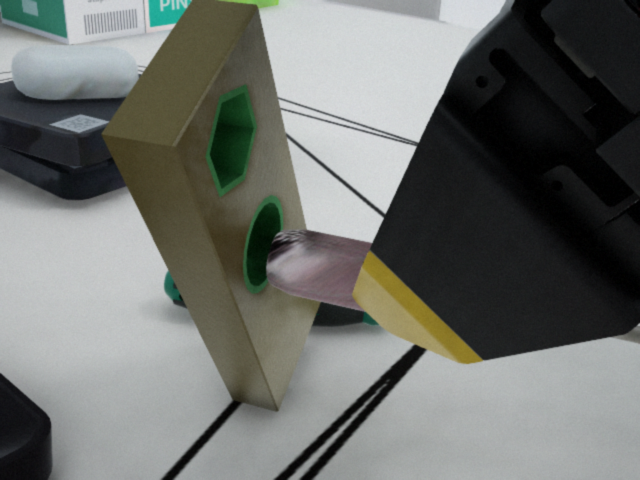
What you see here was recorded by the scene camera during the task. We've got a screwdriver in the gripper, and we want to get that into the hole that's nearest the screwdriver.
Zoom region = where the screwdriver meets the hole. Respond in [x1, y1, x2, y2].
[200, 160, 380, 340]
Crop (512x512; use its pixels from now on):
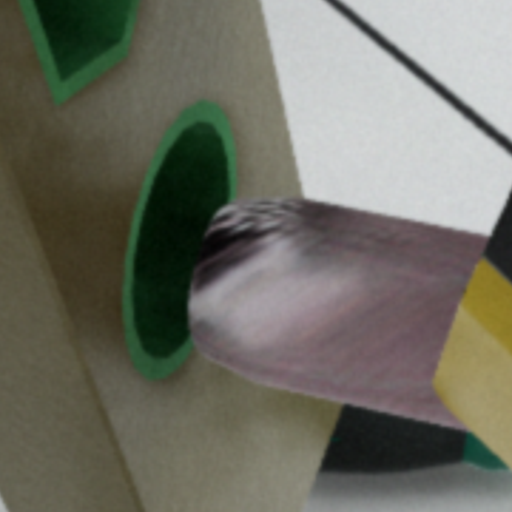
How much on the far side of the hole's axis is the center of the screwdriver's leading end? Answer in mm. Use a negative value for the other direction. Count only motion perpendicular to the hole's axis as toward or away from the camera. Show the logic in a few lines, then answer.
Leading end at (205, 274), hole at (183, 240)
Gap along the axis ≈ 1.5 mm
Pushed straight in, it lands at (191, 271)
Its miss has a component of 14.9 px farther from the camera
Scale that way ≈ 3.48 px/mm
Offset = 14.9 / 3.48 = 4.3 mm
Final answer: 4.3
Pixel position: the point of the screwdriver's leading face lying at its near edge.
(181, 269)
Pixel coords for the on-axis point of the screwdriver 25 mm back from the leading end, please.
(443, 324)
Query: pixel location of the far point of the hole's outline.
(222, 249)
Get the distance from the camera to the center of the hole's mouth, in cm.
21.2 cm
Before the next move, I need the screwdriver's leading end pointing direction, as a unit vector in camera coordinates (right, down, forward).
[-0.95, -0.19, 0.25]
